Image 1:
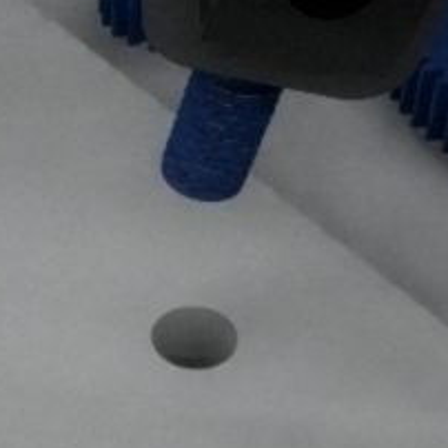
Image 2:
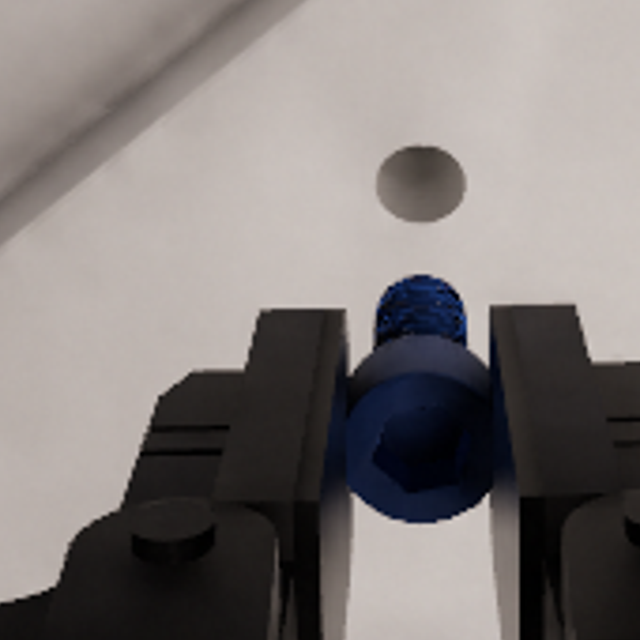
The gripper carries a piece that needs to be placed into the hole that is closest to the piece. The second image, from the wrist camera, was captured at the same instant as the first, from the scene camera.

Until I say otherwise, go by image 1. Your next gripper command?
Tilt the piece's tail end 12 degrees left, pivoting on its leading end. Then guide it straight in.
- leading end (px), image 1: (201, 173)
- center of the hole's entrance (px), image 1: (194, 336)
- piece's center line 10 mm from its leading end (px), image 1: (230, 93)
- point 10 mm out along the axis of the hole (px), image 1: (198, 270)
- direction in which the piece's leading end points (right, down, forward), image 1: [-0.16, 0.71, 0.69]
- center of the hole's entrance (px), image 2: (420, 185)
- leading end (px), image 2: (420, 315)
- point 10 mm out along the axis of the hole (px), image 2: (420, 237)
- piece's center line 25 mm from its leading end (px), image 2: (417, 433)
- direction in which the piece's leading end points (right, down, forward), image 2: [-0.02, -0.25, 0.97]
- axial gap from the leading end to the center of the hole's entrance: 23.1 mm
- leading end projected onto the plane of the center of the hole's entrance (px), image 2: (420, 187)
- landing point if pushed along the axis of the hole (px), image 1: (192, 336)
